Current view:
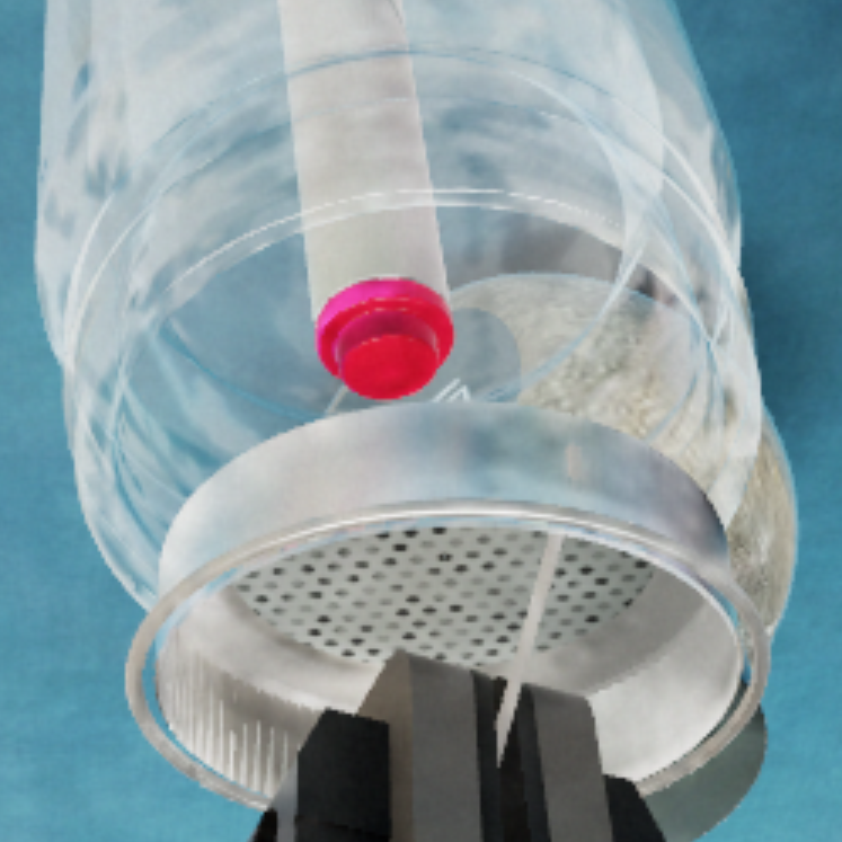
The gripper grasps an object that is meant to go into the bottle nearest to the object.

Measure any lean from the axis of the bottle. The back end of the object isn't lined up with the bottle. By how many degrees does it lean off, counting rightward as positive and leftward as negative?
-6°
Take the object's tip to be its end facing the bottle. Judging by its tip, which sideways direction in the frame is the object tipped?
Right
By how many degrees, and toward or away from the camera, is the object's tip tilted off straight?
11 degrees, toward the camera.
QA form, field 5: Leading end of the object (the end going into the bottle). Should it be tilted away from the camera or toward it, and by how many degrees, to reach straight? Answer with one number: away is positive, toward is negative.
11°
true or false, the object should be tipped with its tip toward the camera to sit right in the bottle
false
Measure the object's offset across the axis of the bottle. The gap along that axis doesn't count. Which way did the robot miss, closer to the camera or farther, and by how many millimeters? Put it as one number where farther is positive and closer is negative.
+0.6 mm
